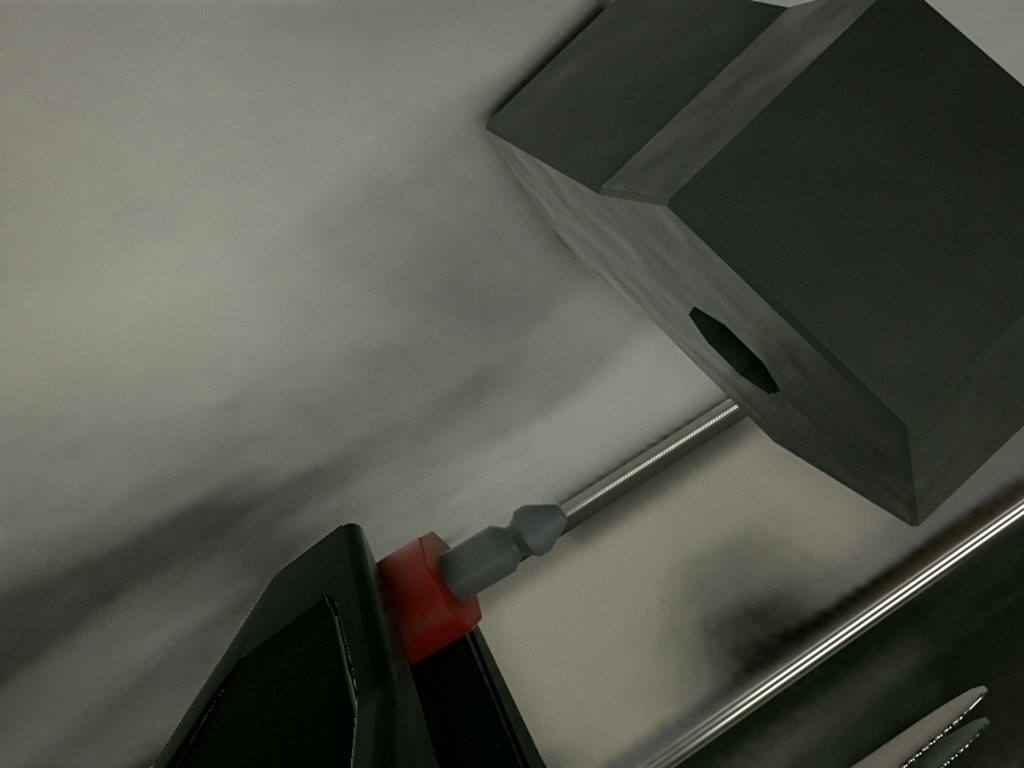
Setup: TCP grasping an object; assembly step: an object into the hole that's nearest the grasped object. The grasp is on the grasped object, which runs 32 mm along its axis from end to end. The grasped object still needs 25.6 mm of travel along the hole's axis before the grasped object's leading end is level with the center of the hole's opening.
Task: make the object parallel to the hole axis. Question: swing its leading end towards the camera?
no

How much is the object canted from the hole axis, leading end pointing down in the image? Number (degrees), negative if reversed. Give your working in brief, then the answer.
Leading end at (563, 512)
20 mm back along its center line: (417, 598)
If it were straight, that would be at (435, 634)
The difference has a component of 38.8 px up in the image
At about 8.79 px/mm, that's 38.8 / 8.79 = 4.4 mm
Its rear end leans asin(4.4 / 20) = 13° that way, so its leading end points down in the image
=> 13

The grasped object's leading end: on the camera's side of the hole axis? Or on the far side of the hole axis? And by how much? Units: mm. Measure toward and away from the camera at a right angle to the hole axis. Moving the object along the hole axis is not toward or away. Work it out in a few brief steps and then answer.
Leading end at (563, 512), hole at (732, 351)
Gap along the axis ≈ 25.6 mm
Pushed straight in, it lands at (726, 355)
Its miss has a component of 7.1 px away from the camera
Scale that way ≈ 1.9 px/mm
Offset = 7.1 / 1.9 = 3.7 mm
=> 3.7 mm to the far side

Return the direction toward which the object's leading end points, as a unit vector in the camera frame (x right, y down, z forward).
[0.84, -0.53, -0.14]

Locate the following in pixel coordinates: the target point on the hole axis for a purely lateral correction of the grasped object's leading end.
(562, 514)
